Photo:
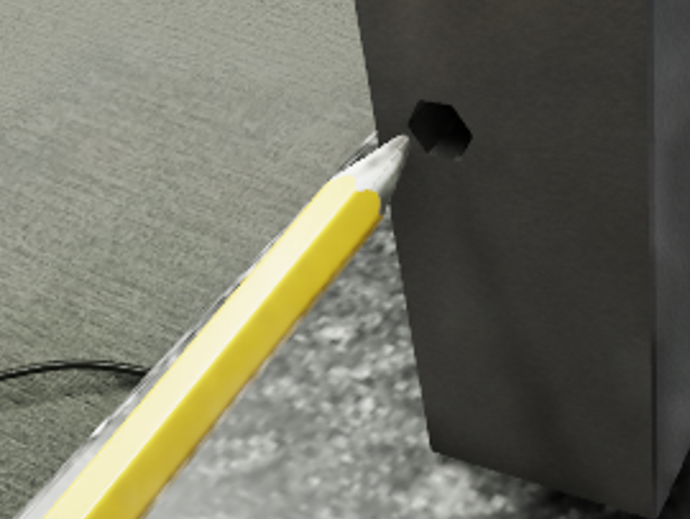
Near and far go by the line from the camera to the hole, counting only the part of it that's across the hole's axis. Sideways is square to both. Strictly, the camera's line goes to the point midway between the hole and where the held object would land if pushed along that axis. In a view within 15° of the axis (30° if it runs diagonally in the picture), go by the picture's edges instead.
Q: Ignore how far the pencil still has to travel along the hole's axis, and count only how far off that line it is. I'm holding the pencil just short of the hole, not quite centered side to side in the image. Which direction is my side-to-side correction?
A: Rightward.
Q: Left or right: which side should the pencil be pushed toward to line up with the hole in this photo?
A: right
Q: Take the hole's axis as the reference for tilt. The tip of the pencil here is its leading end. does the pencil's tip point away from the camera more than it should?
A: no
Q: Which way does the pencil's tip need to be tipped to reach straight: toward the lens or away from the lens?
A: Away from the lens, by 10°.
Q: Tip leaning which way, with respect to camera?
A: Toward the camera.
